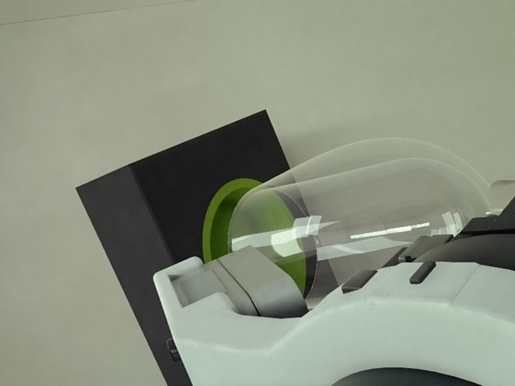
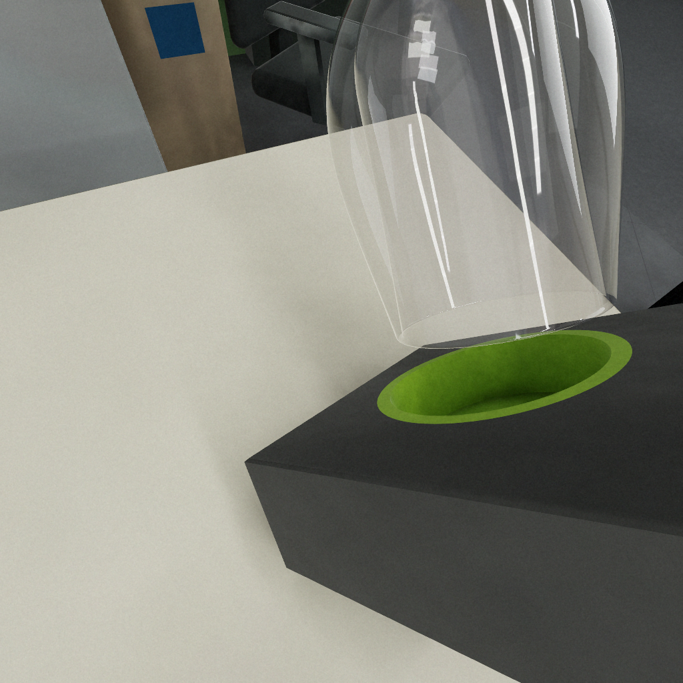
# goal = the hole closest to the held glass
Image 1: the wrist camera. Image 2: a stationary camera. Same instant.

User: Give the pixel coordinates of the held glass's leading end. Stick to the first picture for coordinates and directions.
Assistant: (276, 249)

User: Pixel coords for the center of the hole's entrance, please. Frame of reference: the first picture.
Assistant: (259, 253)

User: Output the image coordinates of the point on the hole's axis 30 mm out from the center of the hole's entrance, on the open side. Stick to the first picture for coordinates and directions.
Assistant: (311, 242)

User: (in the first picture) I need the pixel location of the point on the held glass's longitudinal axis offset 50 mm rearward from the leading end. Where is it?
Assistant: (373, 232)

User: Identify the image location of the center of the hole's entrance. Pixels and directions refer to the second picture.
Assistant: (488, 369)

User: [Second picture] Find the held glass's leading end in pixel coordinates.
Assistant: (494, 317)

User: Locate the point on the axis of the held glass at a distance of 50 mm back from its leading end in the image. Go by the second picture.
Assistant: (460, 135)

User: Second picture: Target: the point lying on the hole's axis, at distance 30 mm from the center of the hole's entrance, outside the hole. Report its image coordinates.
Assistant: (460, 277)

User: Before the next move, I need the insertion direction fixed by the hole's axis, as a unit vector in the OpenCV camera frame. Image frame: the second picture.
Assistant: [0.33, 0.94, 0.12]

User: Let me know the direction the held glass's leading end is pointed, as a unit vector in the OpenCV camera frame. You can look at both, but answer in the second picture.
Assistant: [0.26, 0.95, 0.19]

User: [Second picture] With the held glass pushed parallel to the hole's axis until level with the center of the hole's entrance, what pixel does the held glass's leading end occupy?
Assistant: (510, 370)

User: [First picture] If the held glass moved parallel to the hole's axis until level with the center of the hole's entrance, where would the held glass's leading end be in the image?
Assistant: (248, 256)

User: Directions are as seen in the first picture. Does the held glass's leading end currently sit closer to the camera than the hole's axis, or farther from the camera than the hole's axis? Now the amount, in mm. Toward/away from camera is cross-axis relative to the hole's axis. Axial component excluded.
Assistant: closer, 8.1 mm

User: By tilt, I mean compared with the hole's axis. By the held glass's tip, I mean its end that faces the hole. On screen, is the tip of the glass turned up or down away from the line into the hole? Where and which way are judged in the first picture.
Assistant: up

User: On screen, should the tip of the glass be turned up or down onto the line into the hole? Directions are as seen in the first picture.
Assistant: down

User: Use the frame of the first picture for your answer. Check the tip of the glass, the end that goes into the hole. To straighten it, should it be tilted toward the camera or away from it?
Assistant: Toward the camera

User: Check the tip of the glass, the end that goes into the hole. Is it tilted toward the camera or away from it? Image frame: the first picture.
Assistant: Away from it
